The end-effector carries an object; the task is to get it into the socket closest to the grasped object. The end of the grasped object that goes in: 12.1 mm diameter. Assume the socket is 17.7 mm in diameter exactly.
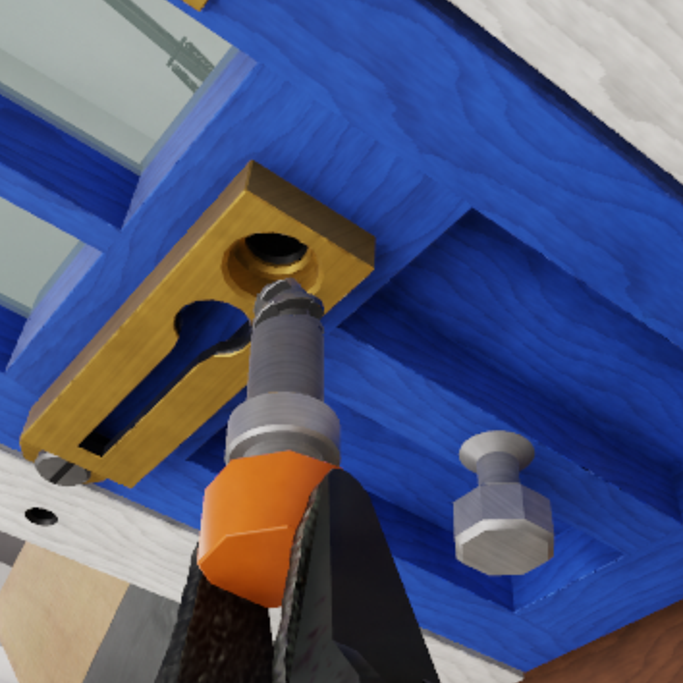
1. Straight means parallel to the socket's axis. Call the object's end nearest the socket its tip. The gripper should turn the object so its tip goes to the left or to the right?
So the tip goes to the right.

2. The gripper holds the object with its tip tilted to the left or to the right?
The tip is tilted to the left.

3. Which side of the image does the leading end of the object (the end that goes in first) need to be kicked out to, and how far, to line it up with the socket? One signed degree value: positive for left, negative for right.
-4°

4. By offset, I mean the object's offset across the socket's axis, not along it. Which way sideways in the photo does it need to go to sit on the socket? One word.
left

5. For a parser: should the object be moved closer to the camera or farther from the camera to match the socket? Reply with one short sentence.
It should be moved farther from the camera.
